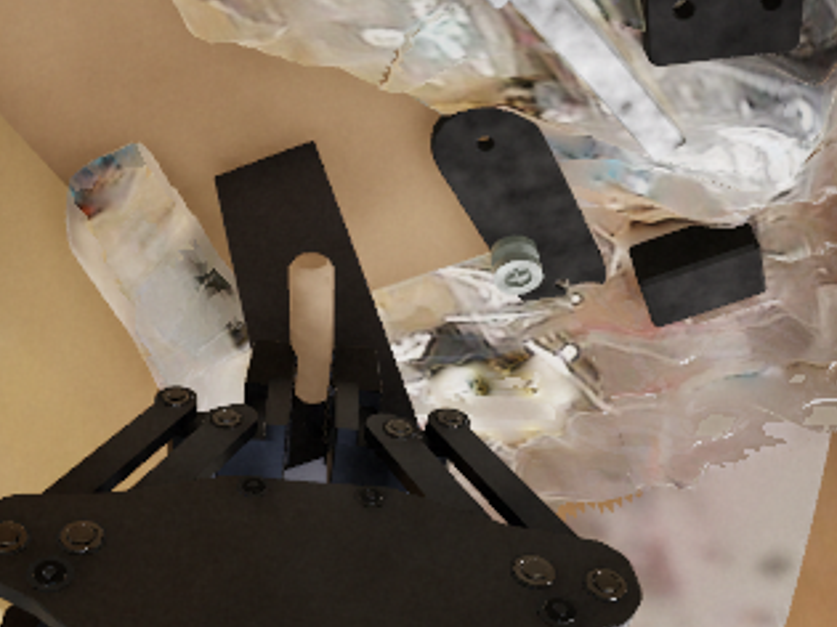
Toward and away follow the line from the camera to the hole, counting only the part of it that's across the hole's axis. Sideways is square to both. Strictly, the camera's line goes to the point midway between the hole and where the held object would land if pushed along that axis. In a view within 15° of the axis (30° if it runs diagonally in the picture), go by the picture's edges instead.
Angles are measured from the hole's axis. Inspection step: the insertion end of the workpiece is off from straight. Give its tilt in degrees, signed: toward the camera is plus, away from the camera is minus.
10°

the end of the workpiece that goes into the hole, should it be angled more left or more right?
right
